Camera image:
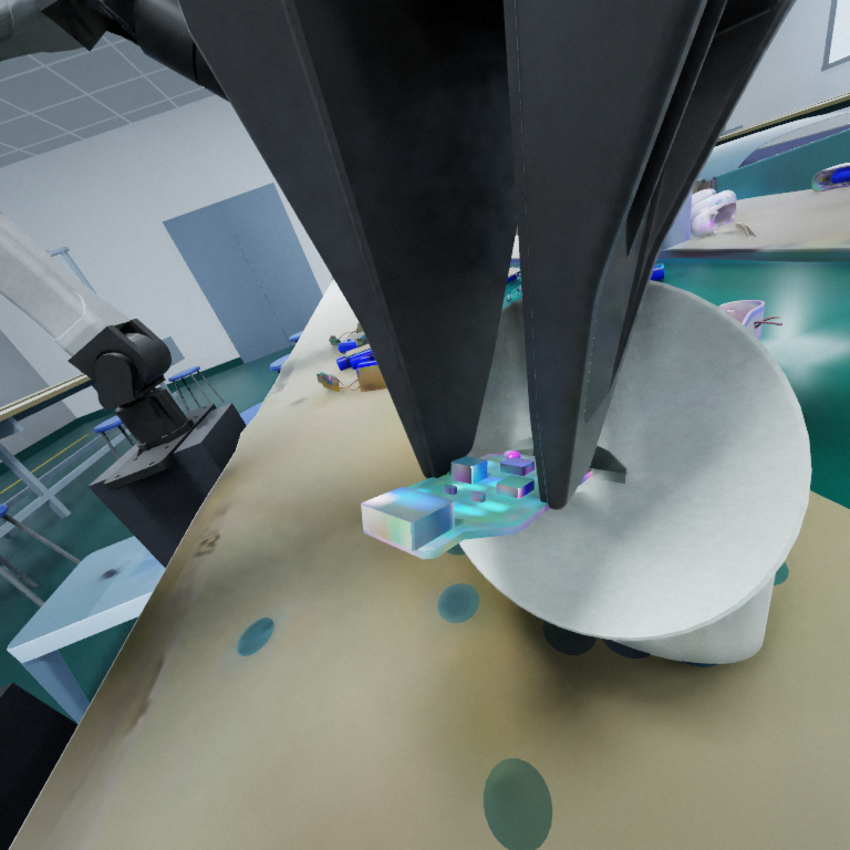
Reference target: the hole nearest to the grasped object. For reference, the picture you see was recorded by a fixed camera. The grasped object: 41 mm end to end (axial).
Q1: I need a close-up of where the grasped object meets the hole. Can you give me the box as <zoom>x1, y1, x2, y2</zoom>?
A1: <zoom>230, 250, 670, 690</zoom>
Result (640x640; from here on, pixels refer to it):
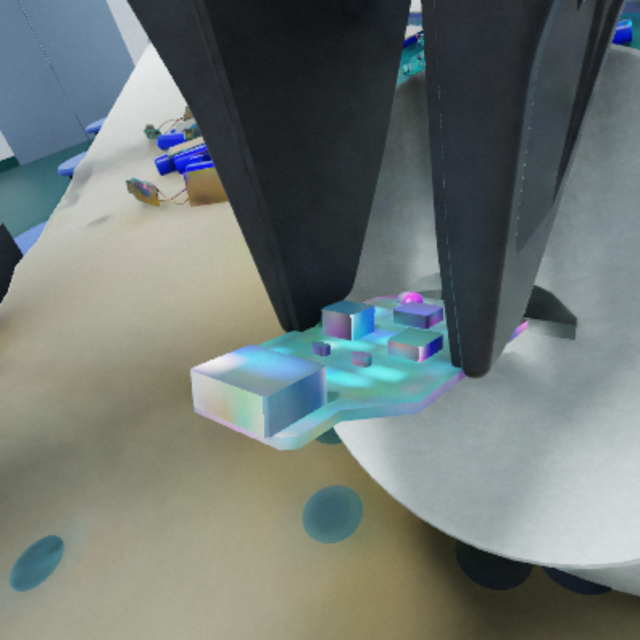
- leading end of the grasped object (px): [454, 302]
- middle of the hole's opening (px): [479, 298]
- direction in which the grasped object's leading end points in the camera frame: [0.67, -0.16, 0.72]
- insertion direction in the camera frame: [0.68, 0.00, 0.74]
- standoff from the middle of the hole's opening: 7.2 mm
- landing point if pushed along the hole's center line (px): [476, 299]
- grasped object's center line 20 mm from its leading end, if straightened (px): [371, 314]
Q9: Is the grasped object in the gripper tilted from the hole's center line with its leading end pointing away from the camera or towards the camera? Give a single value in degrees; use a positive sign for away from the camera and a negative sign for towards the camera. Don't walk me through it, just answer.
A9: -2
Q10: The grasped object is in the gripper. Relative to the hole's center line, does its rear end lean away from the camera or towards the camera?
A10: away
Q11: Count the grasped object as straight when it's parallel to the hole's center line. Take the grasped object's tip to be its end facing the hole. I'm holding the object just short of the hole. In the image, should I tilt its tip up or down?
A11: Down
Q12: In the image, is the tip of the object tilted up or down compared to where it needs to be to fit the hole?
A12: up
